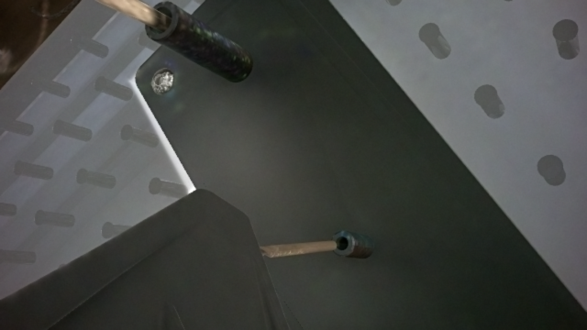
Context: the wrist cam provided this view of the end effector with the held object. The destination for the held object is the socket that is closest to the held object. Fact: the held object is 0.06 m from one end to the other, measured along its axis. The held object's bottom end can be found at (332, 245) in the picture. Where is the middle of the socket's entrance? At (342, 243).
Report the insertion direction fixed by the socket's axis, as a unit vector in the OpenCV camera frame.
[0.46, 0.17, 0.87]
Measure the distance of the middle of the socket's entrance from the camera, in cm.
15.4 cm
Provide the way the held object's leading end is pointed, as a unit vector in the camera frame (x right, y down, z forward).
[0.45, 0.08, 0.89]
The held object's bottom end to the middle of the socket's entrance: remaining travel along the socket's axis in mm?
10.7 mm
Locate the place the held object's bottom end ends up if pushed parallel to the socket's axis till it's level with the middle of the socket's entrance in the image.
(350, 247)
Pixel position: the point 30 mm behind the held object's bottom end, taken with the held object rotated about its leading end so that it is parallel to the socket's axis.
(268, 236)
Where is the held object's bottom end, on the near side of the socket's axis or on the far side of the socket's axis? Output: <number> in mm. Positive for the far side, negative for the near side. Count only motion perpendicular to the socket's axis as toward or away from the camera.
-2.3
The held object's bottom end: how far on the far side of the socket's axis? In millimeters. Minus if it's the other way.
-2.3
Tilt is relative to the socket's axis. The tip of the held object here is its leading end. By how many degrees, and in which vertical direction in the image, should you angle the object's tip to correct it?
5° down
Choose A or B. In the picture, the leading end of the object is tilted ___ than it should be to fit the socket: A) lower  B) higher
B
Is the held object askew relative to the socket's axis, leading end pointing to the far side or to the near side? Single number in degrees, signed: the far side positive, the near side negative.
1
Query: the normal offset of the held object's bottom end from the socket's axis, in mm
2.4 mm
